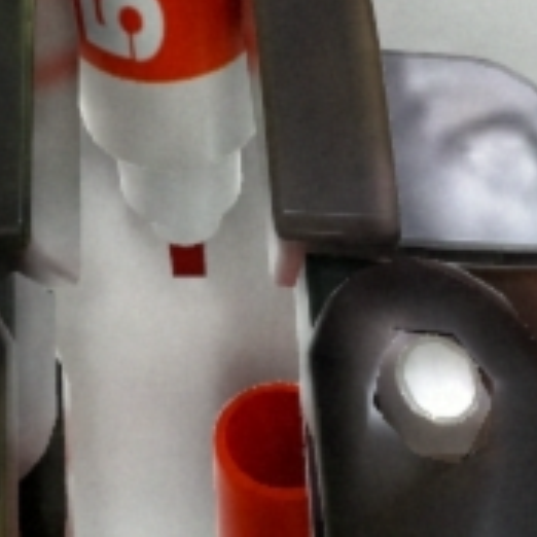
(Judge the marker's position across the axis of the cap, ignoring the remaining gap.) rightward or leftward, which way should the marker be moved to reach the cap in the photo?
rightward
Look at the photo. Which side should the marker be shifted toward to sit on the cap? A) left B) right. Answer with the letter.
B
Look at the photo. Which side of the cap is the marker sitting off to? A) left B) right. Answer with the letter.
A
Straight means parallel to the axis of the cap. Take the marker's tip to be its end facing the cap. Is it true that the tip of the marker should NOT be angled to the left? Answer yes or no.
yes
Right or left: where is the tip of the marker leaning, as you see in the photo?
left
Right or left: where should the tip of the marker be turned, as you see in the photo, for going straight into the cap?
right
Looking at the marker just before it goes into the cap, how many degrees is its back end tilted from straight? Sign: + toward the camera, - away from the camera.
+10°
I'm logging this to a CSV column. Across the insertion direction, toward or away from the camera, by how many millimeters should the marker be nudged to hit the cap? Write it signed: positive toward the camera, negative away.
-2.3
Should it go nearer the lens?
No
